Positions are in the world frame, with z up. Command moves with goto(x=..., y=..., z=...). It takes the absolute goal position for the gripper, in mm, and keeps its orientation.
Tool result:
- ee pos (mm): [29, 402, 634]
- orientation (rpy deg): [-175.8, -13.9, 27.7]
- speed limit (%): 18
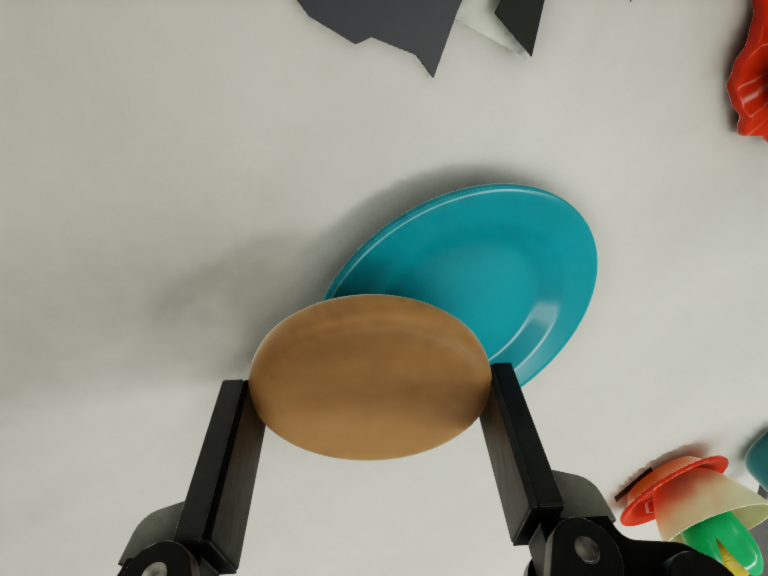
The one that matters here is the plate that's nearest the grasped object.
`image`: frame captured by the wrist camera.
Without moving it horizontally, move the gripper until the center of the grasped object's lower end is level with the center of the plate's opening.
goto(x=29, y=402, z=624)
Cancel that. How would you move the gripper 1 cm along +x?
goto(x=39, y=402, z=634)
